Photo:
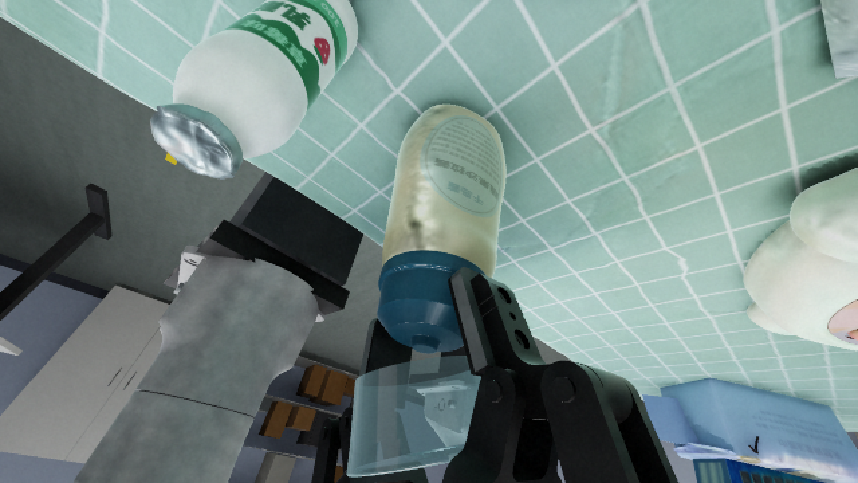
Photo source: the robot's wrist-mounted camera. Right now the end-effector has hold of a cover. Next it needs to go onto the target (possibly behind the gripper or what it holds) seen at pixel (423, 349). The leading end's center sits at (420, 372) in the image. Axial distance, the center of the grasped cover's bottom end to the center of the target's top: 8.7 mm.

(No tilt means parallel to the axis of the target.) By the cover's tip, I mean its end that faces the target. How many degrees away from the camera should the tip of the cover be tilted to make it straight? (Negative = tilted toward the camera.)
4.7°
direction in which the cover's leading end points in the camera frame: [-0.16, -0.84, 0.52]
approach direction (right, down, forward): [0.16, -0.78, 0.60]
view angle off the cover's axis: 81.1°
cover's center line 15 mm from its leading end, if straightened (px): (413, 418)
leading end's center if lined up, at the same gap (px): (419, 372)
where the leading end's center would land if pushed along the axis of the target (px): (424, 349)
